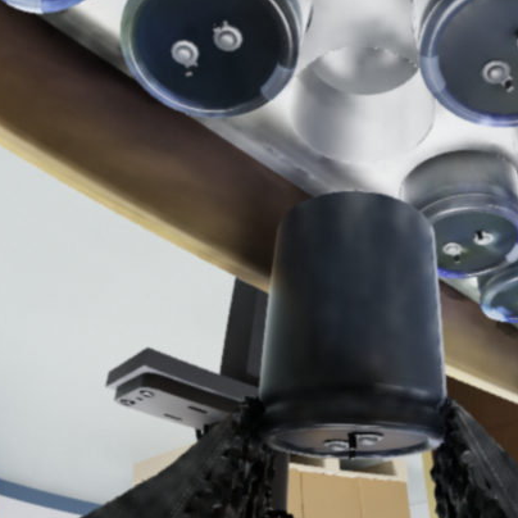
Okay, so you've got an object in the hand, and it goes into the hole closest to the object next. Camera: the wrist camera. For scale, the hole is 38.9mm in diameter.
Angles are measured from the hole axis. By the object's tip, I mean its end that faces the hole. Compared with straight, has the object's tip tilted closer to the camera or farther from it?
Closer to the camera.
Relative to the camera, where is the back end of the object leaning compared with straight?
Away from the camera
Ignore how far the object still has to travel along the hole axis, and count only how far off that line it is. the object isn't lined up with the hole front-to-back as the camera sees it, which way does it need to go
forward, toward the camera
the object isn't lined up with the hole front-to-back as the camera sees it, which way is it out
back, away from the camera
